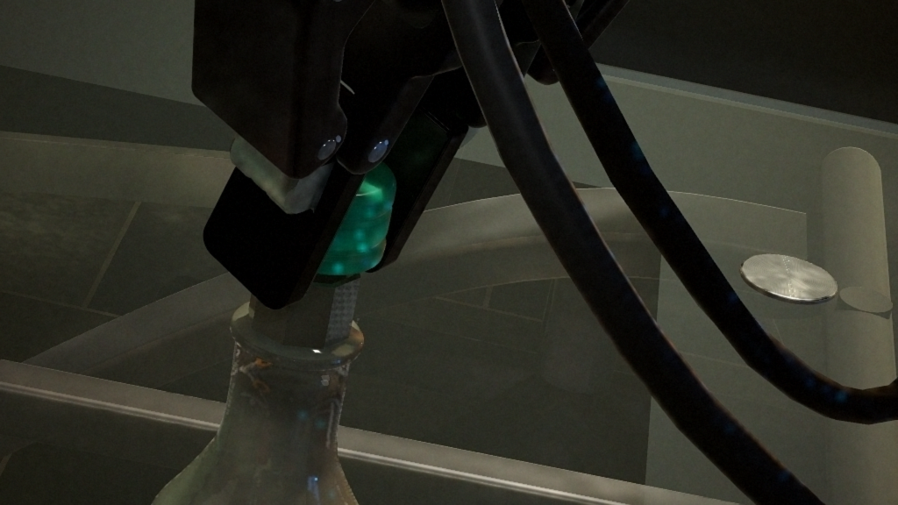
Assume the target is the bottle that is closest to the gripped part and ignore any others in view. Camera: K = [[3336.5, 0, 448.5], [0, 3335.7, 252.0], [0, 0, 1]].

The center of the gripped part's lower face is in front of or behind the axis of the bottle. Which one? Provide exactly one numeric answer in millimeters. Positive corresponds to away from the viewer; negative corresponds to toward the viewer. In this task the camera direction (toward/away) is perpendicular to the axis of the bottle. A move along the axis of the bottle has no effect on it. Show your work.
Bottom at (317, 244), bottle at (309, 262)
Gap along the axis ≈ 5.7 mm
Pushed straight on, it lands at (312, 270)
Its miss has a component of 7.4 px toward the viewer
Scale that way ≈ 2.25 px/mm
Offset = 7.4 / 2.25 = 3.3 mm
Final answer: -3.3
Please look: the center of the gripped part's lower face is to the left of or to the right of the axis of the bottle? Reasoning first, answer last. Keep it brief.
Bottom at (317, 244), bottle at (309, 262)
Gap along the axis ≈ 5.7 mm
Pushed straight on, it lands at (312, 270)
Its miss has a component of 3.9 px to the right
Scale that way ≈ 5.14 px/mm
Offset = 3.9 / 5.14 = 0.8 mm
Final answer: right
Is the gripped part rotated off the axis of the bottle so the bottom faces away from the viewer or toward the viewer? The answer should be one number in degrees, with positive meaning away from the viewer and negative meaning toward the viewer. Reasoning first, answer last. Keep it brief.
If it were straight, the gripped part would be seen about 64° from end-on
It's seen about 64° from end-on
Its rear end leans 64 - 64 = 0°
Final answer: 0
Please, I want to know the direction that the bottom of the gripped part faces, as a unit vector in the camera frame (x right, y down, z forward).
[-0.20, 0.88, 0.44]
